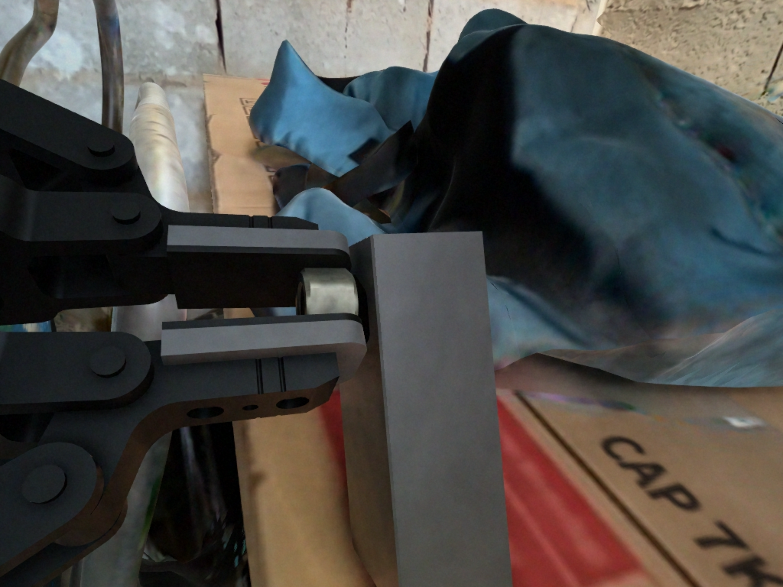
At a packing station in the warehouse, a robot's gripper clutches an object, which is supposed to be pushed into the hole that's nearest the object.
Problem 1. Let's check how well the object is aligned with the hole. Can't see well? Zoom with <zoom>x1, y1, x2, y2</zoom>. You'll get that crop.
<zoom>260, 190, 430, 360</zoom>
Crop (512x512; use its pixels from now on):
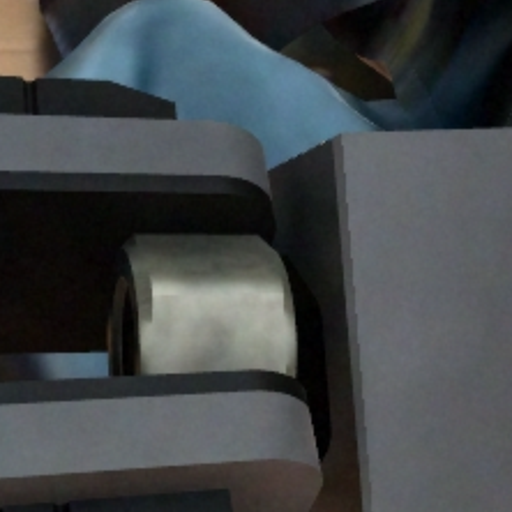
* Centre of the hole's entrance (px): (293, 374)
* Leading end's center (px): (269, 345)
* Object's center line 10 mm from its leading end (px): (136, 348)
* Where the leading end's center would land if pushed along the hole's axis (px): (309, 341)
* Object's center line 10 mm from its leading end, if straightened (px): (137, 356)
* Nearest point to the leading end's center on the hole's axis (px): (255, 377)

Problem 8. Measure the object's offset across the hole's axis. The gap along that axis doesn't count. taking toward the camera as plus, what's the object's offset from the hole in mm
+5 mm

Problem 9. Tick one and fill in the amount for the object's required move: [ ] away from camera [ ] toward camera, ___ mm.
Away from camera, 5 mm
